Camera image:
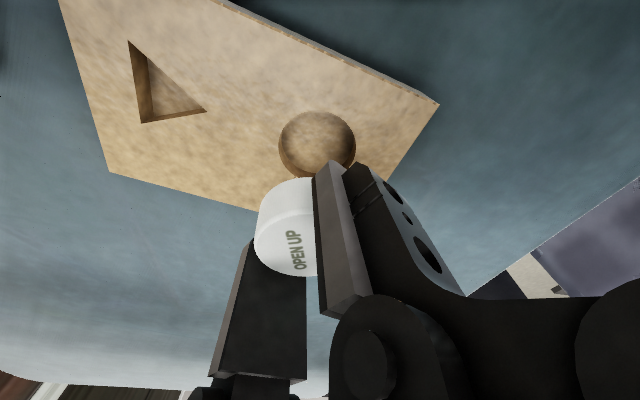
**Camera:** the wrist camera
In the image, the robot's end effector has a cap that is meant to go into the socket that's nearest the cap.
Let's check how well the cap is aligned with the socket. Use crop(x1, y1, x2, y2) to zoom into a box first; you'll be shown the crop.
crop(190, 90, 390, 290)
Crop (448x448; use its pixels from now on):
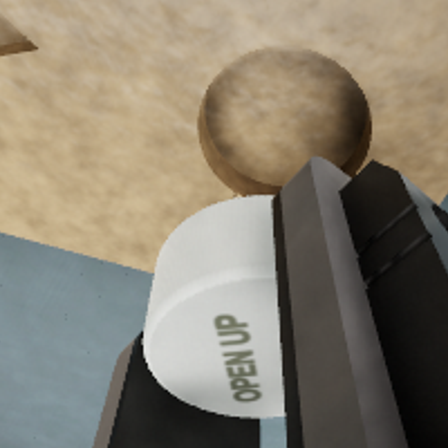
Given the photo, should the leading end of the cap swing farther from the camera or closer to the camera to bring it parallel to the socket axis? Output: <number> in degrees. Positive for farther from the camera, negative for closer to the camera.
1
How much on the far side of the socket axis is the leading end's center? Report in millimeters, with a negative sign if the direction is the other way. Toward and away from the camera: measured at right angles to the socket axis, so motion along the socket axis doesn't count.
7.6
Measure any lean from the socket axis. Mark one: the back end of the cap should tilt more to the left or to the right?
left
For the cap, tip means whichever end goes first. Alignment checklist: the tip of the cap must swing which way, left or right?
right
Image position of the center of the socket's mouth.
(284, 136)
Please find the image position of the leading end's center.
(263, 280)
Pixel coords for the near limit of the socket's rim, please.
(291, 46)
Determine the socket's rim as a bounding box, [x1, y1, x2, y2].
[197, 46, 371, 207]
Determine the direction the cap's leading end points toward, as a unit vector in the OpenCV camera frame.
[-0.07, -0.65, 0.76]
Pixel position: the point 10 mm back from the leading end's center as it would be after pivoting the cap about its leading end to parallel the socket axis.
(258, 332)
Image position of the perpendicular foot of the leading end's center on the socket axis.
(279, 242)
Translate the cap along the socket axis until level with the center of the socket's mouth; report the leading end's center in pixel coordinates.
(272, 170)
